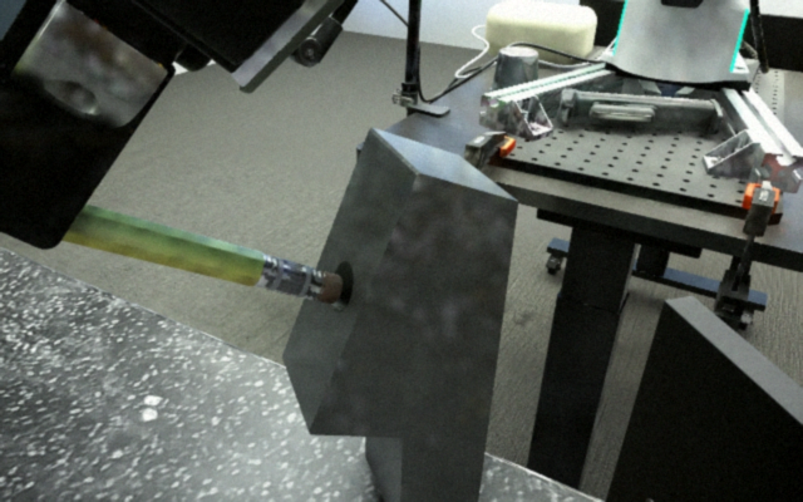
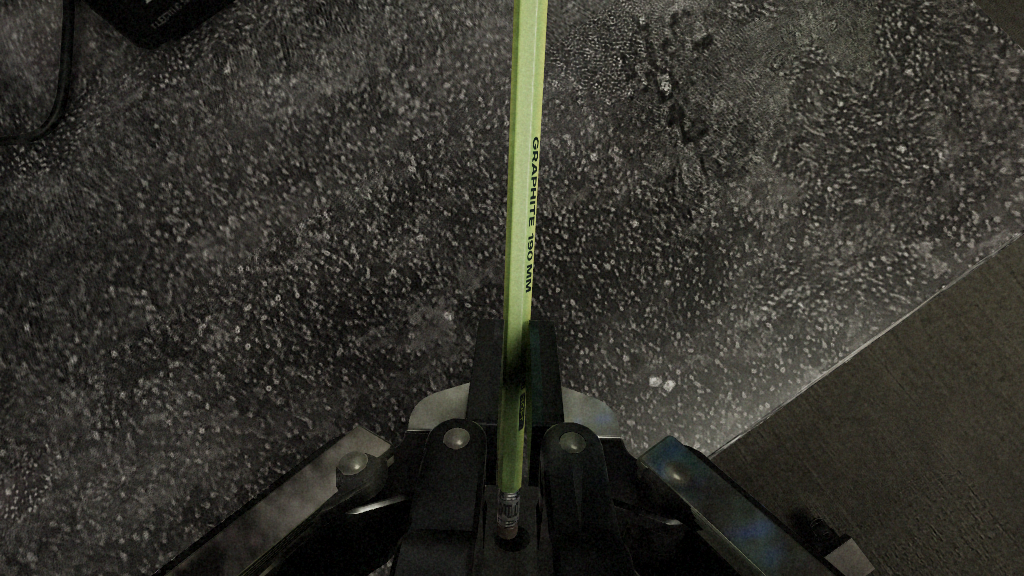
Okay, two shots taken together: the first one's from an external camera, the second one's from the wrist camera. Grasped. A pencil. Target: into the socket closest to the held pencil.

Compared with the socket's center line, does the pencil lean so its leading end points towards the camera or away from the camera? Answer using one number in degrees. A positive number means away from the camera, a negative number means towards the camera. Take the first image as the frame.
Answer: 3
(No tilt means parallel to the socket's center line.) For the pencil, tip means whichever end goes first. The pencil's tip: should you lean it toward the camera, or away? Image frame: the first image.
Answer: toward
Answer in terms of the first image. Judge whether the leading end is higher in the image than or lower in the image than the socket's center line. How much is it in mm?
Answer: lower, 0.8 mm
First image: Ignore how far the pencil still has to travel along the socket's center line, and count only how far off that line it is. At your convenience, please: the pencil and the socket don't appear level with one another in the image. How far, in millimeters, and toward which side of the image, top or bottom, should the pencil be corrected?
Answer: Toward the top, 0.8 mm
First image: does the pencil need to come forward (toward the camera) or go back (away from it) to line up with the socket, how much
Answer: back, 1.5 mm
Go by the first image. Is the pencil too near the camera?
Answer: Yes
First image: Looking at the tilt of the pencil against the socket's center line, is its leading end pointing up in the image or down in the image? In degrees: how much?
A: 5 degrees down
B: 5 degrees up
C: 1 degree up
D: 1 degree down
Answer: A
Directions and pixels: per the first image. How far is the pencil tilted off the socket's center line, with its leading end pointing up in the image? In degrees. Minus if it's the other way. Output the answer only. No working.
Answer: -5
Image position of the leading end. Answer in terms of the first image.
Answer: [335, 289]
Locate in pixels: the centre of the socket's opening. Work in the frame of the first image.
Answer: [341, 287]
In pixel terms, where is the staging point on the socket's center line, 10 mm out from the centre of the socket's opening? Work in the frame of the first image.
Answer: [301, 280]
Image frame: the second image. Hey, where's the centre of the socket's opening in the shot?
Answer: [512, 537]
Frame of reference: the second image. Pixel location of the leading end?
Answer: [507, 532]
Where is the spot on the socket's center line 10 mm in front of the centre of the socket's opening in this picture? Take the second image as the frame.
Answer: [513, 512]
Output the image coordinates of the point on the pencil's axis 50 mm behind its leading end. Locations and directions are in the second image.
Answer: [513, 402]
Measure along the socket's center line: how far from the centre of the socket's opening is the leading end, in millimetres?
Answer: 1.9 mm
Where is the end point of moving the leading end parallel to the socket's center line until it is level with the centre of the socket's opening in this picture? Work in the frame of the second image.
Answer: [506, 536]
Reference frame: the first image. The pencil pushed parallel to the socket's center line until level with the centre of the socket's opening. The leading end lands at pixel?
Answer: [343, 291]
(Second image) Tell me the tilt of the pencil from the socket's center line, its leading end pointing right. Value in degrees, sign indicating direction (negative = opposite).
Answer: 0
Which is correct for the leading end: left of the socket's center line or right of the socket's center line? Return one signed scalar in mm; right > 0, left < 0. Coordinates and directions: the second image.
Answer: -1.7
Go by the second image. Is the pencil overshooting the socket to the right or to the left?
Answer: left
